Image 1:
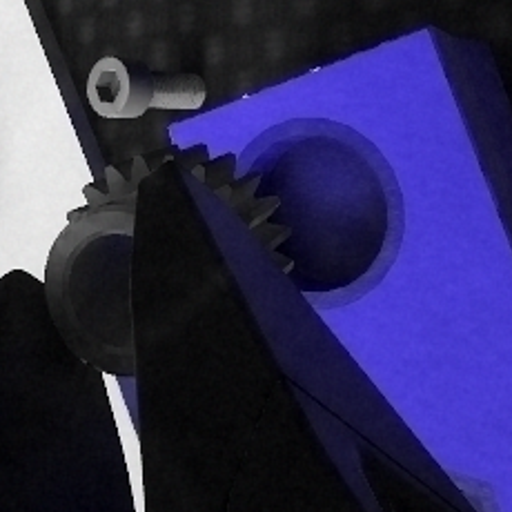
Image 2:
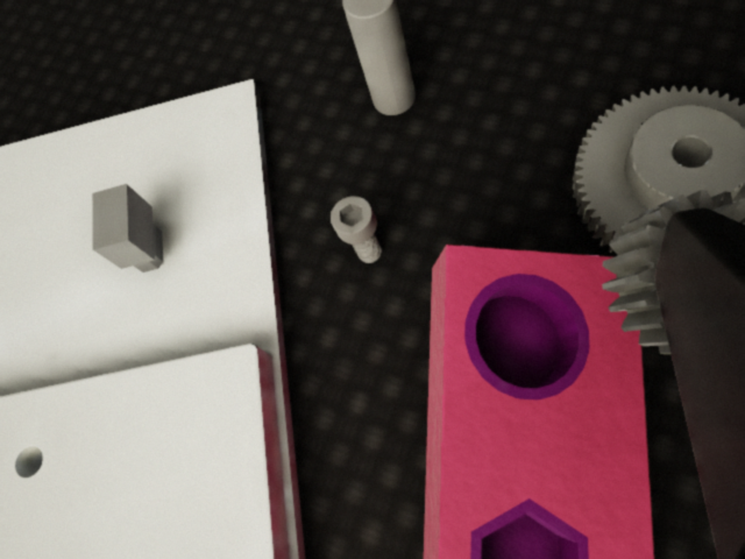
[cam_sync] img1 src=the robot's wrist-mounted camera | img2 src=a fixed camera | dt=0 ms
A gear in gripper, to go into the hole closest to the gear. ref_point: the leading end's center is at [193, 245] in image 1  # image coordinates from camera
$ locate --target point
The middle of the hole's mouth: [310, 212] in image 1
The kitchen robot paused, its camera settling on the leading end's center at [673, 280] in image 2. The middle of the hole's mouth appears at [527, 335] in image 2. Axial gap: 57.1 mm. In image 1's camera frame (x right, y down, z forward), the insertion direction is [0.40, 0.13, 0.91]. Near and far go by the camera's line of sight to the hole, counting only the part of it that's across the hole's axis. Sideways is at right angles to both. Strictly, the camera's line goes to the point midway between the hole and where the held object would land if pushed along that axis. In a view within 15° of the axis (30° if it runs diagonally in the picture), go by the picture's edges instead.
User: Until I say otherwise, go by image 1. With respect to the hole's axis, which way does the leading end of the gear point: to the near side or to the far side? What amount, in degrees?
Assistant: far side, 2°

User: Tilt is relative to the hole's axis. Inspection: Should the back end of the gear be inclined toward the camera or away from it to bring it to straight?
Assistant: The back end should be inclined 2° away from the camera.
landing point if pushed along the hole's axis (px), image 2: [544, 341]

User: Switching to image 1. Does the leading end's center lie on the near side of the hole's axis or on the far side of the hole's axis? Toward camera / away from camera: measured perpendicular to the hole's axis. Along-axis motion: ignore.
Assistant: near side

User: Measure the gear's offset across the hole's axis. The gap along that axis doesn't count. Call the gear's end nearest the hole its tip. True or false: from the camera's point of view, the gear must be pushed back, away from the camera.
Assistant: True
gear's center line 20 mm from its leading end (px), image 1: [119, 290]
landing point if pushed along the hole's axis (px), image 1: [336, 211]
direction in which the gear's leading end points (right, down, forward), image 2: [-0.09, 0.14, 0.99]
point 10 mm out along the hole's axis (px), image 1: [291, 216]
